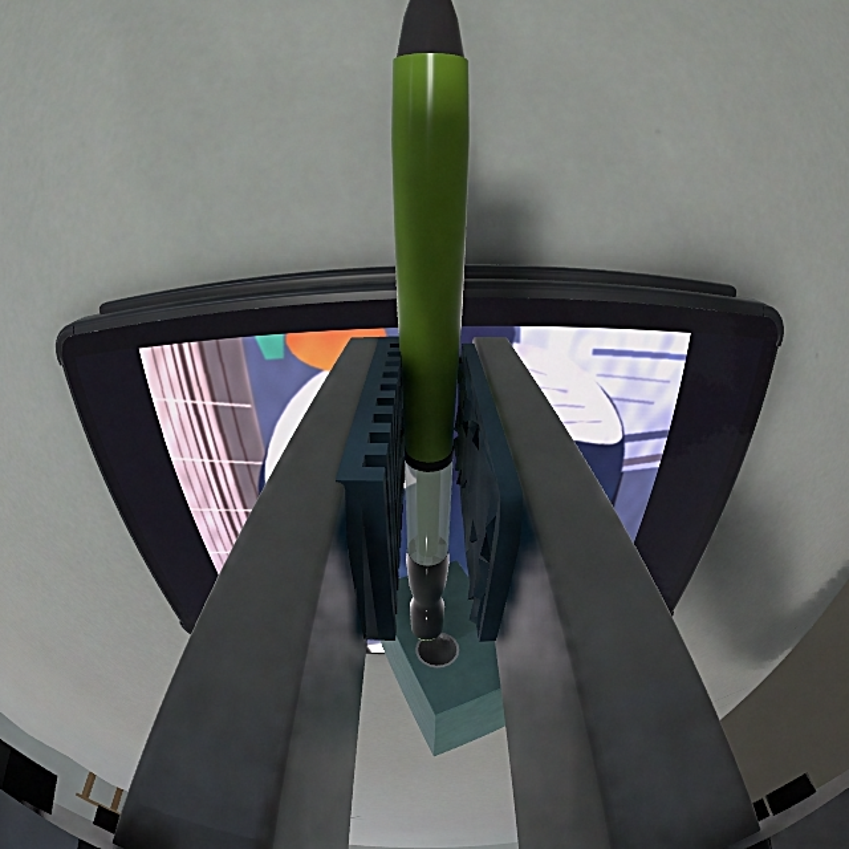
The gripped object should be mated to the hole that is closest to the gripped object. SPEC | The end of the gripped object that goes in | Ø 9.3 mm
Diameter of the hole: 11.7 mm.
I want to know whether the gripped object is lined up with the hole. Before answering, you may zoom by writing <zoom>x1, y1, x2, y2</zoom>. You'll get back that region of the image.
<zoom>330, 550, 520, 740</zoom>
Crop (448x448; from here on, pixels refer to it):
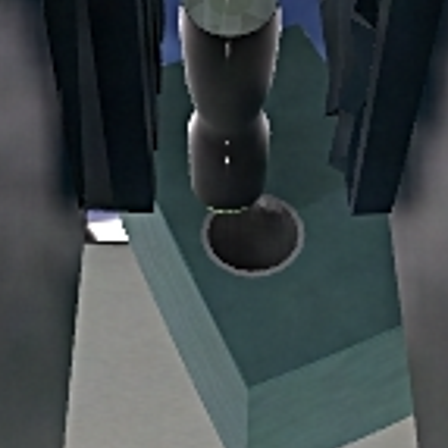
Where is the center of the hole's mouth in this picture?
x=253, y=233
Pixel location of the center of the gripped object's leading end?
x=228, y=183
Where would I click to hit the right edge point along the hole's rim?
x=298, y=233
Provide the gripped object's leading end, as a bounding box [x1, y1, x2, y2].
[191, 152, 265, 216]
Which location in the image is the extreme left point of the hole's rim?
x=207, y=232
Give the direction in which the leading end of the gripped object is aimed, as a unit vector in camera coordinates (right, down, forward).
[0.00, 0.80, 0.60]
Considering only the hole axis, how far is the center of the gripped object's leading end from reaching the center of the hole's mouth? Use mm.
8 mm
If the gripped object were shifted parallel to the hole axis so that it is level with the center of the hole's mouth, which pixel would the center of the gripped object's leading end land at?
x=228, y=216
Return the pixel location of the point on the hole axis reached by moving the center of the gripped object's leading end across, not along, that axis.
x=254, y=201
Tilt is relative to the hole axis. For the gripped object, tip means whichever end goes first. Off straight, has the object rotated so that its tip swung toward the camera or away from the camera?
Away from the camera
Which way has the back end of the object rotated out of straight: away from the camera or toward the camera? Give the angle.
Toward the camera, 8°
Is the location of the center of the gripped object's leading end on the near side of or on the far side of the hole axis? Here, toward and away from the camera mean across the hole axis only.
Far side
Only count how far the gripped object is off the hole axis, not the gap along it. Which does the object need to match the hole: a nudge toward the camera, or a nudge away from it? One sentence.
It needs a nudge toward the camera.
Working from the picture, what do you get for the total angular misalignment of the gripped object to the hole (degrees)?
8°
